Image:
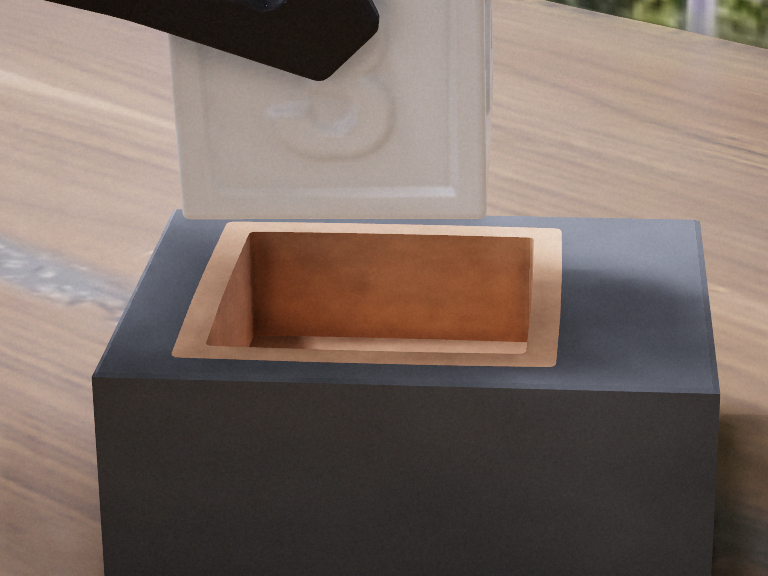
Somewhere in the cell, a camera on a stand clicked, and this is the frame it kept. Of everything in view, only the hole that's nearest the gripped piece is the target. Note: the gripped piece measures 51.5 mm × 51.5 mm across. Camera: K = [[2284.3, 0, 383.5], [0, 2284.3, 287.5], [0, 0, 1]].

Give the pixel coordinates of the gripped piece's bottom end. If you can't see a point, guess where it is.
(345,157)
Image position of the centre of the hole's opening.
(378,288)
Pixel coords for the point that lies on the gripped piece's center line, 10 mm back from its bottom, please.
(343,105)
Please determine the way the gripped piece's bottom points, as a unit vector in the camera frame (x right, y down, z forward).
[0.03, 0.88, 0.48]
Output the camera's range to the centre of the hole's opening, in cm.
42.8 cm
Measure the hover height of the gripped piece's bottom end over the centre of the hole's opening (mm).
31.3
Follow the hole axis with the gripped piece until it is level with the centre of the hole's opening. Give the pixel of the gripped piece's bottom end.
(348,320)
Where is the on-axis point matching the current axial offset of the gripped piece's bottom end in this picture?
(376,129)
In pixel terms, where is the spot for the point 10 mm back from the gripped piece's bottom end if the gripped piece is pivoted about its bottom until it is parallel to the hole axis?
(344,102)
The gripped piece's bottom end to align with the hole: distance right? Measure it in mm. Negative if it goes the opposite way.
5.6
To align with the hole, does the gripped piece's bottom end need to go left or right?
Right
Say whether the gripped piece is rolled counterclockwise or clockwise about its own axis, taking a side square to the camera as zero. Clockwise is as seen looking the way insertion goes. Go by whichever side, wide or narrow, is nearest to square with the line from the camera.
Clockwise
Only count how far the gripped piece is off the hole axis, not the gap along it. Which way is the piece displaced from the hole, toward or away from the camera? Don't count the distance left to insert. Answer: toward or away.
toward
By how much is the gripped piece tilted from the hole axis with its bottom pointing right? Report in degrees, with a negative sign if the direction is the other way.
1
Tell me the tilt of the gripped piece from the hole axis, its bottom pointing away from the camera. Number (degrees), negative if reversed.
6
